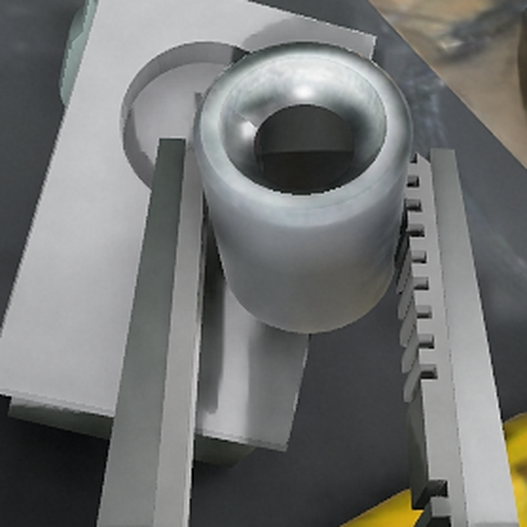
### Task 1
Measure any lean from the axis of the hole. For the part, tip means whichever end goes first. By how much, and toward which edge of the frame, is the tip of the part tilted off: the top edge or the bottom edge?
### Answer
20° toward the bottom edge
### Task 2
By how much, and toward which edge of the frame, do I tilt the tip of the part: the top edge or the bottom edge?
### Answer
20° toward the top edge
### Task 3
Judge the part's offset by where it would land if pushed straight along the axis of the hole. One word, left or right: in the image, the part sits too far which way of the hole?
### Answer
right
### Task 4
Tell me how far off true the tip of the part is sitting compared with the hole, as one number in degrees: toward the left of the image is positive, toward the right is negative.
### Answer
-9°
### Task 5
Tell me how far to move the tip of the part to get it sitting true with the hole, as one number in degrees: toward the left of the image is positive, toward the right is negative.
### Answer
9°
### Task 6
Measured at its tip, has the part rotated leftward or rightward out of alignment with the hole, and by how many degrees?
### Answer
Rightward, 9°
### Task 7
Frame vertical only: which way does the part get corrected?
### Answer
Toward the top
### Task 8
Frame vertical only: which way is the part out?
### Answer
Toward the bottom
